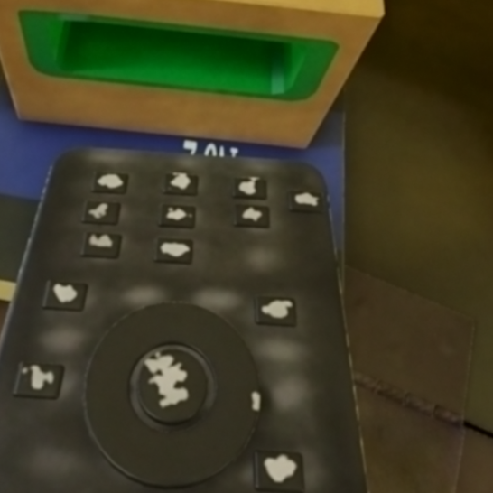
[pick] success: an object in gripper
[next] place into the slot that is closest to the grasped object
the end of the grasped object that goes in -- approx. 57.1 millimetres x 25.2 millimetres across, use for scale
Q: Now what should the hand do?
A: Swing the object's back end 24° to the far side, pivoting on its leading end. Twist it 4° clockwise, as seen from its back end. Move the object 5.7 mm left. Then slide it straight in.
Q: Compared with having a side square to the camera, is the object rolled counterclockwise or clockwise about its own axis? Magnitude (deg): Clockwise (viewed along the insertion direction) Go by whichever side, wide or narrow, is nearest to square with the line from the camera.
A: counterclockwise, 1°
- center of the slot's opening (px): (175, 59)
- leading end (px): (188, 188)
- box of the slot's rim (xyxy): [47, 16, 310, 96]
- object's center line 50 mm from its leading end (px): (169, 440)
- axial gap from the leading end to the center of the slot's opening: 30.9 mm
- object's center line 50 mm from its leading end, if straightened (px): (164, 472)
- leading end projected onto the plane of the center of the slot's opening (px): (198, 61)
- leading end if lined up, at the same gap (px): (162, 186)
